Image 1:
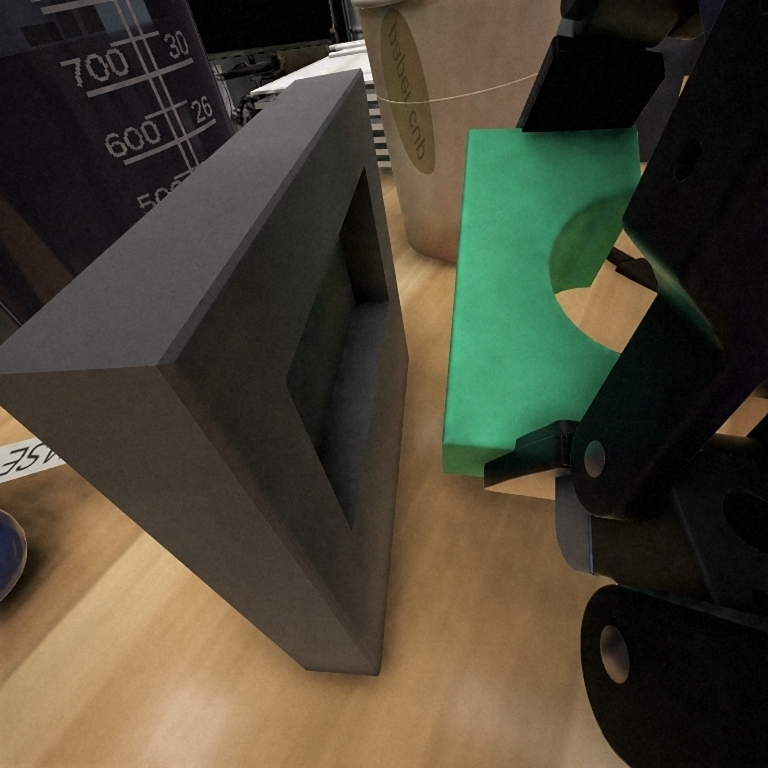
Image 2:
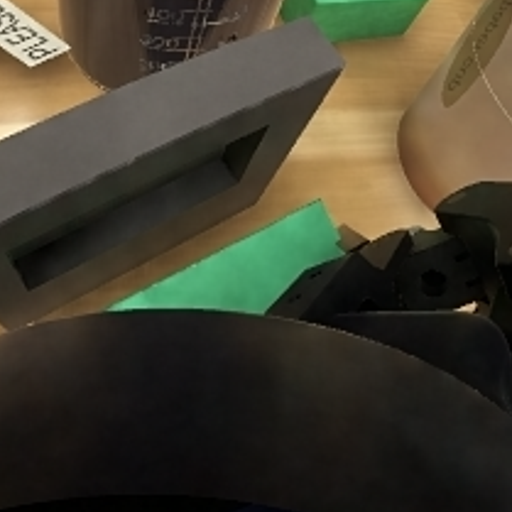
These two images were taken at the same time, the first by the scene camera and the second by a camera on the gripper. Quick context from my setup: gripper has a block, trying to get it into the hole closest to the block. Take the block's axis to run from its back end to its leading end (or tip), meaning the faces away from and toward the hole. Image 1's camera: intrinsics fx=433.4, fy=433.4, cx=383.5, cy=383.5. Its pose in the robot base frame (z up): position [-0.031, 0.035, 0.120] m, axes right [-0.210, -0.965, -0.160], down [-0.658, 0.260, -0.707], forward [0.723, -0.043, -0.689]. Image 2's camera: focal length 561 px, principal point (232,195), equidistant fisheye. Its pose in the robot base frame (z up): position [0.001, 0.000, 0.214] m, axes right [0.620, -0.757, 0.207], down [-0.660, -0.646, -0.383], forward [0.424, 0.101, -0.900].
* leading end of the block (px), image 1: (454,308)
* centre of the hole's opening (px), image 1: (359,323)
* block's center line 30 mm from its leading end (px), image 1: (587,314)
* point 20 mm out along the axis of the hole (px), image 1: (449,317)
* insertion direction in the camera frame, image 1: [-0.98, 0.04, 0.18]
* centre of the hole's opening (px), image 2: (140,212)
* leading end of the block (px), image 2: (206,263)
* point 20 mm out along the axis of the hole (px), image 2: (176,272)
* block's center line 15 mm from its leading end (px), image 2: (229,309)
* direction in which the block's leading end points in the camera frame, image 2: [-0.45, -0.88, 0.17]
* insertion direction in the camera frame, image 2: [-0.53, -0.82, 0.23]
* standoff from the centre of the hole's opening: 21 mm
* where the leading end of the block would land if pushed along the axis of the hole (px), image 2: (170,203)
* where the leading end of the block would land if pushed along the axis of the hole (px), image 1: (369,315)

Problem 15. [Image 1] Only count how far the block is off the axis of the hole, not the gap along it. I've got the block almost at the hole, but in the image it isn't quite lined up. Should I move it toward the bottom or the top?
bottom

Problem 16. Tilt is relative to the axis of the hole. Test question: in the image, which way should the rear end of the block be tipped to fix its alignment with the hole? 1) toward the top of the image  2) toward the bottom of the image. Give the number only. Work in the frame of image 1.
1

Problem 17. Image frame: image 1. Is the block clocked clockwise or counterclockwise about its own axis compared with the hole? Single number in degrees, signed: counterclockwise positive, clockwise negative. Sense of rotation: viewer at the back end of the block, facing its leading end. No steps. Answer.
25

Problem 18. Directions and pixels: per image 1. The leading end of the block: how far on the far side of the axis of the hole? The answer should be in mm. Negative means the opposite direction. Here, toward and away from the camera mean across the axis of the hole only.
11

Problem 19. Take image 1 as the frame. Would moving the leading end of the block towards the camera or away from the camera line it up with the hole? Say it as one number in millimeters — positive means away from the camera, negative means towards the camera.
-11

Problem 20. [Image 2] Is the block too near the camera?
No

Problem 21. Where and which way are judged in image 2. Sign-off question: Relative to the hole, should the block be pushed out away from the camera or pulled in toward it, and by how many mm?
In toward the camera, 8 mm
